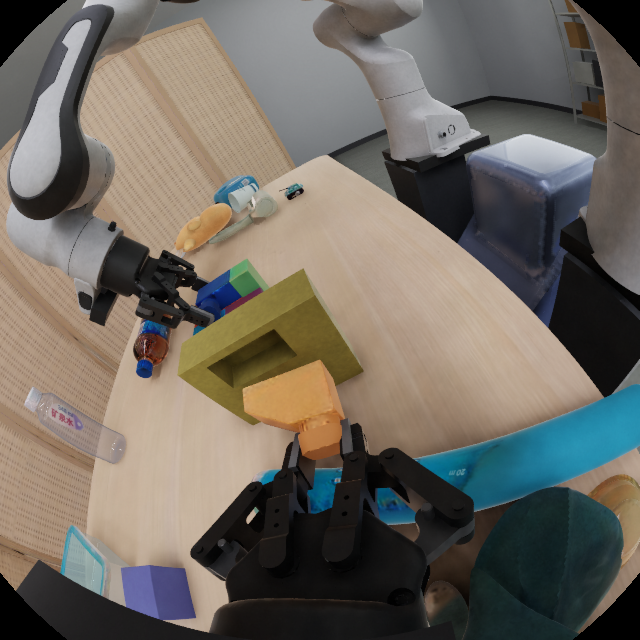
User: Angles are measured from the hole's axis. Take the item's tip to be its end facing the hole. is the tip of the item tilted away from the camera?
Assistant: no

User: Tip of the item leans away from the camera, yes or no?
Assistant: No

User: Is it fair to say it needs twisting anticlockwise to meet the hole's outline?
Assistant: Yes

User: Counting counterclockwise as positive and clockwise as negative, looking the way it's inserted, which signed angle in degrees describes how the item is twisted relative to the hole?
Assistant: -6°

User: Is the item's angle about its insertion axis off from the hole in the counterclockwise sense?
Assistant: No.

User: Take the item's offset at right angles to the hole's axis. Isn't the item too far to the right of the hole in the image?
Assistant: Yes
